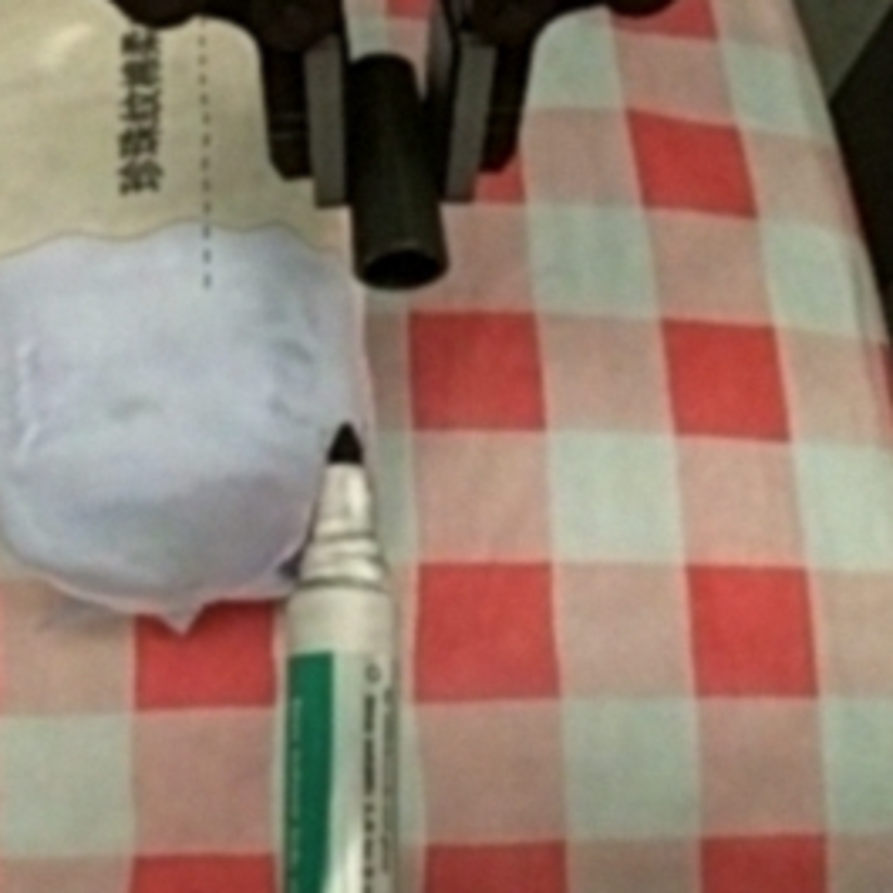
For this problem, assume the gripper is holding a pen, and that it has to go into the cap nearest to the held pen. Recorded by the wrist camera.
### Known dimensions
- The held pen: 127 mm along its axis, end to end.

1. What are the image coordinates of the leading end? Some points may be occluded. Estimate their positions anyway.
[346, 424]
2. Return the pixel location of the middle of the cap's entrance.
[401, 269]
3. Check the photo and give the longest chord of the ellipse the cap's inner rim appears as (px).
77 px
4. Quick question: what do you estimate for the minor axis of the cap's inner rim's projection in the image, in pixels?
36 px
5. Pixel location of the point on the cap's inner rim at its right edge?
[440, 267]
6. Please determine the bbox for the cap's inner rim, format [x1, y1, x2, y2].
[363, 251, 439, 287]
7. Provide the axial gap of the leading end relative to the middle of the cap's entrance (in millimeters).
33 mm
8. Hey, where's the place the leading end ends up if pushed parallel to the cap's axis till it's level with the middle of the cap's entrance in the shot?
[329, 233]
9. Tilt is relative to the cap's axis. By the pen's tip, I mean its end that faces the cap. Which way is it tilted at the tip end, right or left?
right
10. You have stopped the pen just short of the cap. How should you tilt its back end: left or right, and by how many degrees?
Right, 5°
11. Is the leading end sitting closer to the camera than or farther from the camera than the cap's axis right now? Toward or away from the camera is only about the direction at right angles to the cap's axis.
closer
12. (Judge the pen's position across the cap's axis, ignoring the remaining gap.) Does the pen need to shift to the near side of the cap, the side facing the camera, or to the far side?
far
